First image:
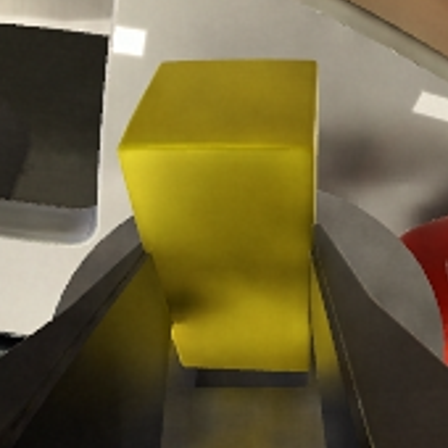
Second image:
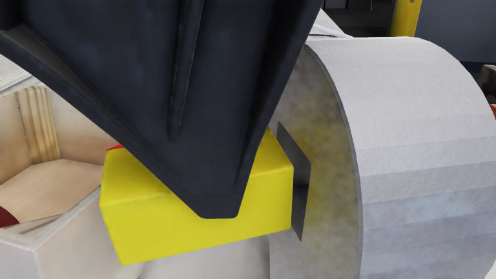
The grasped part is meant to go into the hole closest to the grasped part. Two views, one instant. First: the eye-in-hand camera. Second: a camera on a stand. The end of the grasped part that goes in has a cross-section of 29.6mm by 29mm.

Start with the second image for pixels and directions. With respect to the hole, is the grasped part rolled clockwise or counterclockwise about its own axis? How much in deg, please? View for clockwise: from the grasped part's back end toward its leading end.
clockwise, 4 degrees
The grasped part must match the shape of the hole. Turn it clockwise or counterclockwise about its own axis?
counterclockwise
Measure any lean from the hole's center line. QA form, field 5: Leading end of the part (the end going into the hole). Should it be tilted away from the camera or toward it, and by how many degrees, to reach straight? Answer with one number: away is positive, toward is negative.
2°
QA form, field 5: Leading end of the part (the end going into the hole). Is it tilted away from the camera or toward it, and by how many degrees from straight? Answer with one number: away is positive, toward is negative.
-2°
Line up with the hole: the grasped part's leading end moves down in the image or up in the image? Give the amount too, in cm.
down, 0.16 cm
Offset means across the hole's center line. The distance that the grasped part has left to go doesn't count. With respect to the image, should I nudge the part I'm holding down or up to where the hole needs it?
down
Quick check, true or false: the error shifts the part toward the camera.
False
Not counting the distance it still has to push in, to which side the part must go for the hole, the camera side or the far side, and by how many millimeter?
To the camera side, 2.7 mm.
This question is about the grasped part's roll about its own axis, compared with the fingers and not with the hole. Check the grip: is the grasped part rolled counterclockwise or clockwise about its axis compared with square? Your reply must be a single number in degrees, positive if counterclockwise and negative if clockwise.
-5
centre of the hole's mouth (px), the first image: [239, 325]
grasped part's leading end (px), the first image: [251, 318]
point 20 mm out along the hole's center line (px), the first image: [230, 276]
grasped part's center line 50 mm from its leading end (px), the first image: [227, 145]
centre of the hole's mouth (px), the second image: [289, 178]
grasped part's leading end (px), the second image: [279, 175]
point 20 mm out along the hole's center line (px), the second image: [235, 184]
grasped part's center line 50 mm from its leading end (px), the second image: [142, 201]
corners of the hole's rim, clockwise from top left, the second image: [278, 119], [311, 163], [301, 243], [272, 189]
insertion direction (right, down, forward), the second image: [0.97, -0.08, 0.23]
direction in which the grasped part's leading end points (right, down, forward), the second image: [0.97, -0.16, 0.20]
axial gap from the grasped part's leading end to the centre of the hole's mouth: 0.26 cm
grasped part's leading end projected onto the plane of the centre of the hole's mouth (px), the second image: [286, 174]
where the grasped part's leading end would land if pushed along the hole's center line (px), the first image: [252, 324]
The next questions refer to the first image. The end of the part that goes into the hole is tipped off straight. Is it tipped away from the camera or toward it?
toward
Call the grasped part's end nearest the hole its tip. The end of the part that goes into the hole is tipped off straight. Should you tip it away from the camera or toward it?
away
